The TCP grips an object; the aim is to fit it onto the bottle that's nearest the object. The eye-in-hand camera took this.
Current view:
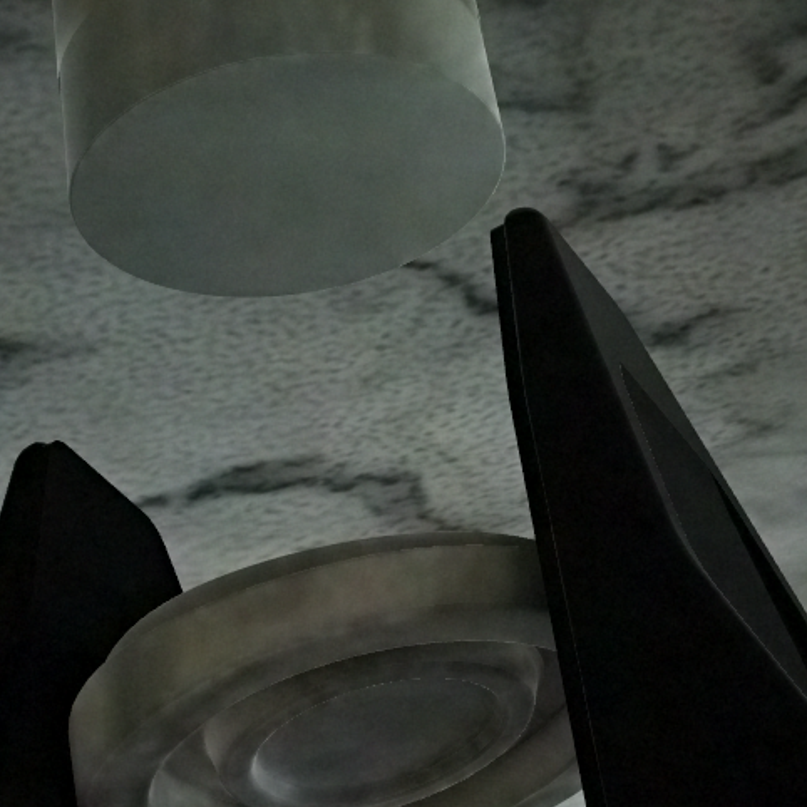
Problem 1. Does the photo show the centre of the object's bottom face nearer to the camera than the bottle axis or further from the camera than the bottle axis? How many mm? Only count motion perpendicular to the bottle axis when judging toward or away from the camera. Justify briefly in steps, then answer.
Leading end at (357, 655), bottle at (290, 187)
Gap along the axis ≈ 28.9 mm
Pushed straight on, it lands at (296, 237)
Its miss has a component of 49.9 px further from the camera
Scale that way ≈ 8.34 px/mm
Offset = 49.9 / 8.34 = 6.0 mm
Answer: 6.0 mm further
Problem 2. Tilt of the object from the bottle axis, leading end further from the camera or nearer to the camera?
further
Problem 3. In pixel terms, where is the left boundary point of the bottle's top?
(69, 220)
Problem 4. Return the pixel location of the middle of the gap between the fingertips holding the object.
(331, 377)
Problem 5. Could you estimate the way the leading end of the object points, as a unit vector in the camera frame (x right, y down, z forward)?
[-0.15, -0.75, 0.64]
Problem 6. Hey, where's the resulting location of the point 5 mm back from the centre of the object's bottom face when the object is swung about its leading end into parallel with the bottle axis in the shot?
(369, 740)
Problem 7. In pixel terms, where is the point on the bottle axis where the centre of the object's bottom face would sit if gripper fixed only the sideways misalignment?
(353, 616)
